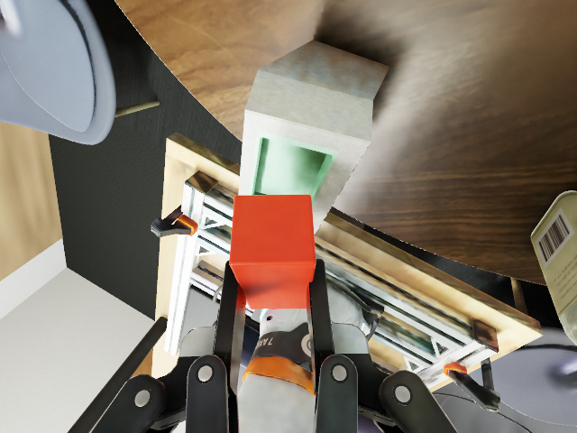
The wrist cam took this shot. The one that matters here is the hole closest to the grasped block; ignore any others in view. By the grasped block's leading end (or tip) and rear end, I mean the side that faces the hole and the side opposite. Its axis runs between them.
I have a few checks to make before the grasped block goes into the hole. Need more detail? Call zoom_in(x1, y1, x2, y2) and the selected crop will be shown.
zoom_in(130, 150, 400, 420)
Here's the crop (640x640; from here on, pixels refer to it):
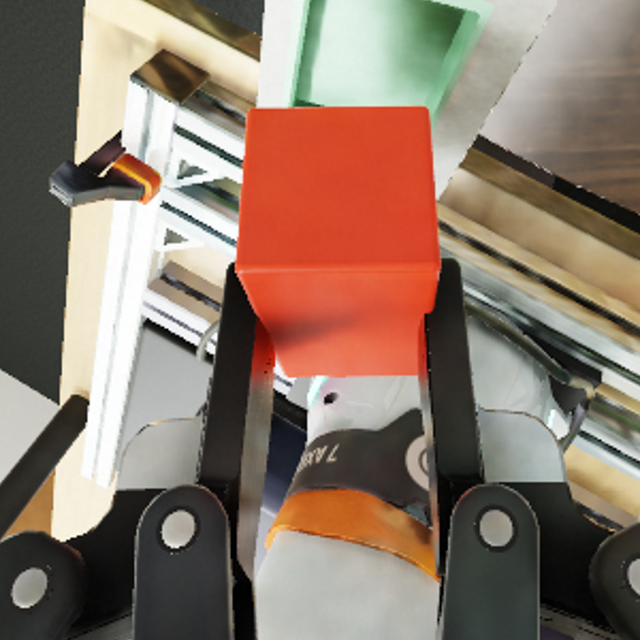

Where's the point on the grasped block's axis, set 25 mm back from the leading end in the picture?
(345, 315)

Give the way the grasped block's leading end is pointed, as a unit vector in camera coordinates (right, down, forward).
[-0.01, -0.86, 0.51]

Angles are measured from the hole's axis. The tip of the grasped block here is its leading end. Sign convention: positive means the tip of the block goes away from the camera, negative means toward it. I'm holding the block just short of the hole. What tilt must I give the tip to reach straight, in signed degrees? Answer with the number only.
-2

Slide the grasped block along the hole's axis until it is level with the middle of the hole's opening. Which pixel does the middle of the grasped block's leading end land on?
(367, 86)

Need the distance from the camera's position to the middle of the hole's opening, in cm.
15.8 cm

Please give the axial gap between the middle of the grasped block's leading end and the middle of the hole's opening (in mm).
24.8 mm

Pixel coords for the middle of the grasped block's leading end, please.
(346, 190)

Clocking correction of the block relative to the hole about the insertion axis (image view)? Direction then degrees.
CW 11 deg

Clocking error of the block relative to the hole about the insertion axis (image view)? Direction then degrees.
CCW 11 deg

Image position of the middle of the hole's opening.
(366, 86)

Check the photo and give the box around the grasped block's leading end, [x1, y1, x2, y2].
[246, 101, 430, 253]
